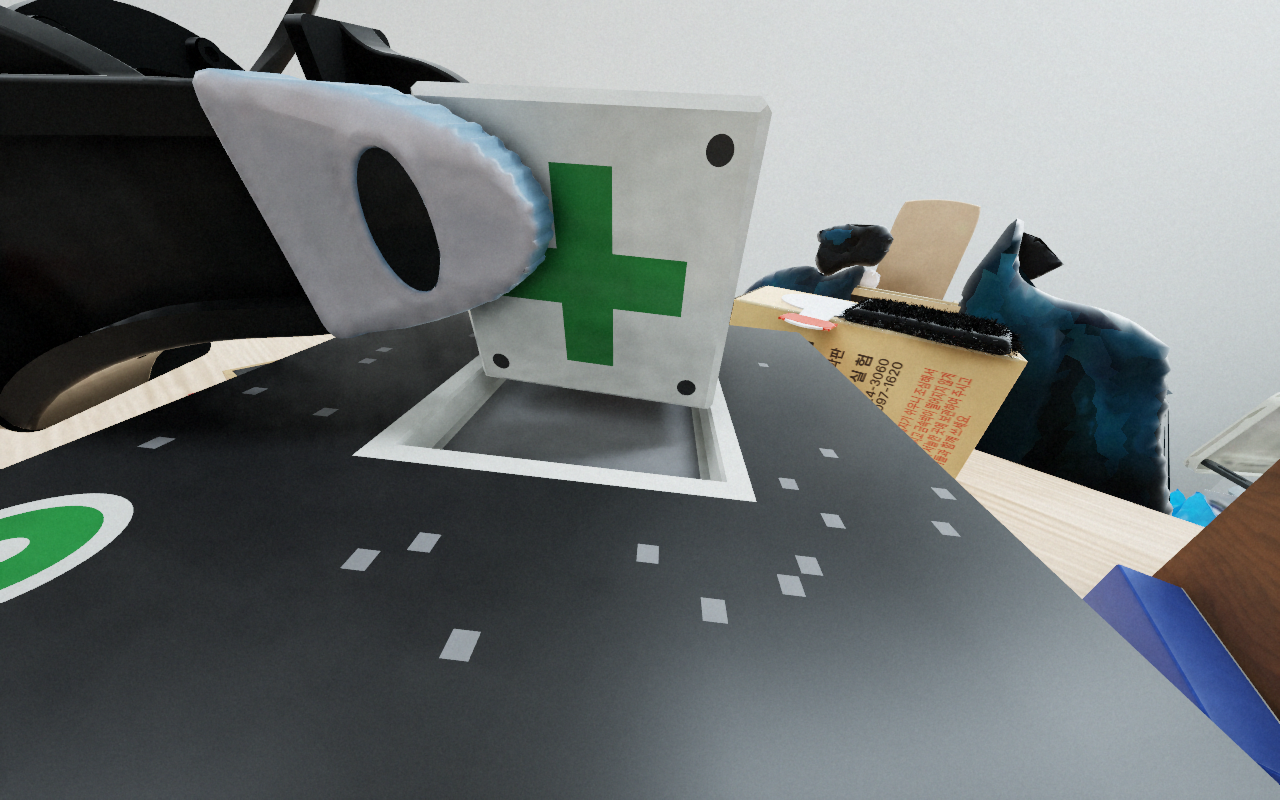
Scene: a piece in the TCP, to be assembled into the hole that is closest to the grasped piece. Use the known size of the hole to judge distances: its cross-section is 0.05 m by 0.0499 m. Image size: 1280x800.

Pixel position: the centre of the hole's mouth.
[589, 390]
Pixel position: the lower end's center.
[619, 339]
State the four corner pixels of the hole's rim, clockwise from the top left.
[397, 442], [514, 339], [698, 360], [724, 480]
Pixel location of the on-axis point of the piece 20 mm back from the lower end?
[619, 258]
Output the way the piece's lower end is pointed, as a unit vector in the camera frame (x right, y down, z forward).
[-0.04, 0.78, 0.62]
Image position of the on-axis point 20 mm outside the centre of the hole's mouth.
[593, 294]
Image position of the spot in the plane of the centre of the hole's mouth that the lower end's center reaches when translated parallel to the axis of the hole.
[618, 358]
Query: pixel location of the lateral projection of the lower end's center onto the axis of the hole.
[590, 368]
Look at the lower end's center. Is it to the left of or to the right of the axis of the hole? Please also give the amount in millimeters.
6.1 mm right
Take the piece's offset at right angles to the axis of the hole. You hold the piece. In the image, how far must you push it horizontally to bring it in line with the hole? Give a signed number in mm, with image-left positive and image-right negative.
+6.1 mm
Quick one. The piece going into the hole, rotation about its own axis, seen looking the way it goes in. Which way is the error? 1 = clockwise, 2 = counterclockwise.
1
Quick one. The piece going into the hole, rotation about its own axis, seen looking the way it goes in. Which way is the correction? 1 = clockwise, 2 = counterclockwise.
2
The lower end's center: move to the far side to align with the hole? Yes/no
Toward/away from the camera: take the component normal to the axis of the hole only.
No
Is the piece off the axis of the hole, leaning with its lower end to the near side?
No
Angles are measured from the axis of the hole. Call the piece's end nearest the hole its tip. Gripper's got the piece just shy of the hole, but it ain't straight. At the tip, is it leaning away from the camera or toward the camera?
Away
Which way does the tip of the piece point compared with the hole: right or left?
Right
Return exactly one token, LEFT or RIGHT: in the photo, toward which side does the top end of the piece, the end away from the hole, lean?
LEFT
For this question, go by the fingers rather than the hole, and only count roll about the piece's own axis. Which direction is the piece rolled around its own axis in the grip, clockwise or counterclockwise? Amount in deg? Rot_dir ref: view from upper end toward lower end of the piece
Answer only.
1° counterclockwise
